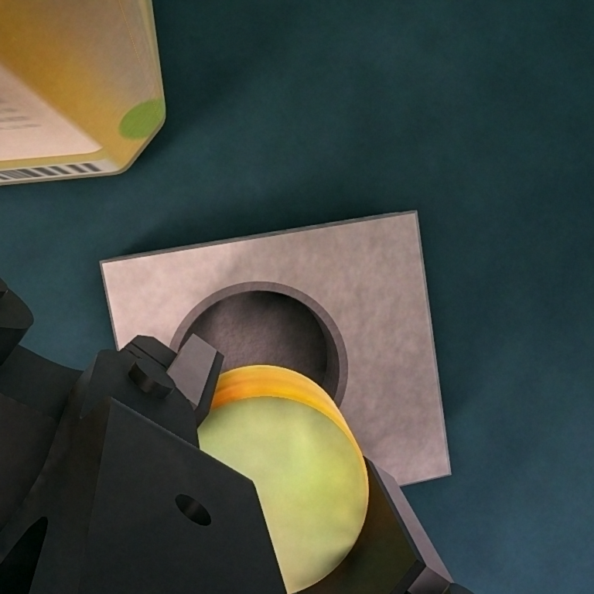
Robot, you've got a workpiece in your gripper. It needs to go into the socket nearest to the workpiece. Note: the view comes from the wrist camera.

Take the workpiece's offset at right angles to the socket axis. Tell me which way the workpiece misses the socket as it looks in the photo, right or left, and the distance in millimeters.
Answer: Left, 5 millimeters

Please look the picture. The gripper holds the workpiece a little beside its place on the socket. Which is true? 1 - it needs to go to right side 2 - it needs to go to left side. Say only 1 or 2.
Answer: 1

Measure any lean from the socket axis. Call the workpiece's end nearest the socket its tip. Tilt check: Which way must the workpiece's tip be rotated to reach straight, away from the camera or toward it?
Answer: The tip must be rotated 2° toward the camera.

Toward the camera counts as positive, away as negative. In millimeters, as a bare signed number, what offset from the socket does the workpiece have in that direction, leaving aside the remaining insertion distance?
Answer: -9

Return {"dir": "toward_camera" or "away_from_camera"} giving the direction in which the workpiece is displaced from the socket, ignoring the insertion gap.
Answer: {"dir": "away_from_camera"}

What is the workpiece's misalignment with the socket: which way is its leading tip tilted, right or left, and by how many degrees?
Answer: Right, 4 degrees

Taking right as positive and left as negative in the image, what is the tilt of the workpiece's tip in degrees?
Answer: 4°
